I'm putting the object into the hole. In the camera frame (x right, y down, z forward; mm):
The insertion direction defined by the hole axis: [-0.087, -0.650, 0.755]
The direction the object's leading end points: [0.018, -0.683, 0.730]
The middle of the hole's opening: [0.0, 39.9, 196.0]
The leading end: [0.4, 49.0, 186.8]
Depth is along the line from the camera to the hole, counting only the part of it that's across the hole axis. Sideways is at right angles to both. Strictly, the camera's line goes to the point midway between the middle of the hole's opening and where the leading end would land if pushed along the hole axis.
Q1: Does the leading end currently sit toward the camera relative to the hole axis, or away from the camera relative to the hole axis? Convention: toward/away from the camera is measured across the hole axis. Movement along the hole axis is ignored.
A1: Away
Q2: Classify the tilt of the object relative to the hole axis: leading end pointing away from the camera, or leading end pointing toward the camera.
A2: Toward
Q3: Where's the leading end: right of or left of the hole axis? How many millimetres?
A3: Left, 1 mm
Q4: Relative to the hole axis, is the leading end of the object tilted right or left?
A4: Right
